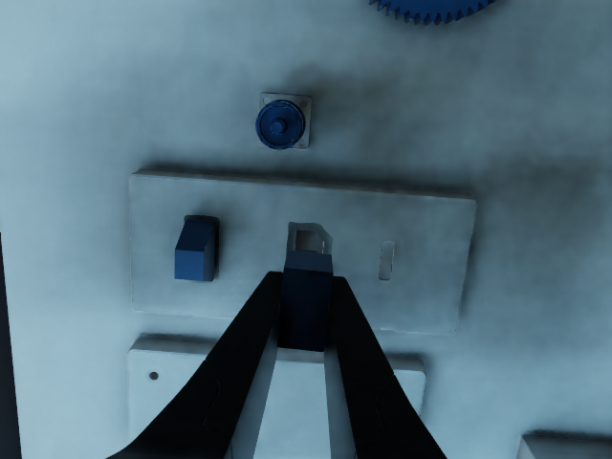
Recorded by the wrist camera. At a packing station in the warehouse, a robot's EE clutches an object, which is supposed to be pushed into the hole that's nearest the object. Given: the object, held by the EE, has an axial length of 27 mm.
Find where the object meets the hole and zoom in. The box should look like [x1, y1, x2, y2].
[210, 190, 380, 360]
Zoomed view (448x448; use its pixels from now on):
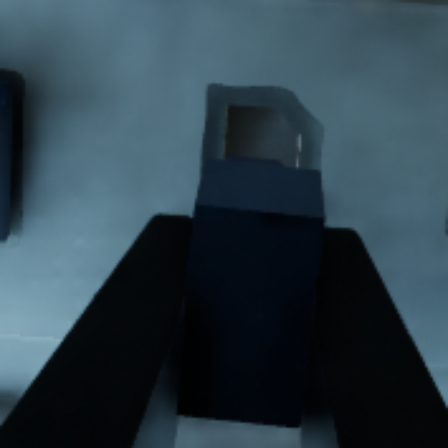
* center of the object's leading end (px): (254, 228)
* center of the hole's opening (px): (259, 175)
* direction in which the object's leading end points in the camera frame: [0.03, -0.22, 0.98]
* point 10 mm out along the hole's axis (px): (258, 200)
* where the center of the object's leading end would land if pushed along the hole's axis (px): (259, 161)
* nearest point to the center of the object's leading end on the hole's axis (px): (255, 244)

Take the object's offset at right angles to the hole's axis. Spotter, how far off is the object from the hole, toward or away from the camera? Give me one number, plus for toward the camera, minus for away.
+2 mm

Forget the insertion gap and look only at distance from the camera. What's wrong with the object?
Too close to the camera.

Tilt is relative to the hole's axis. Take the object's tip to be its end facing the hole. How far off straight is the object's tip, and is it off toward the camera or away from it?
3°, away from the camera

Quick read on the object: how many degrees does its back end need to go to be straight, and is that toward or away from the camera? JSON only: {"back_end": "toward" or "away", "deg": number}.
{"back_end": "away", "deg": 3}
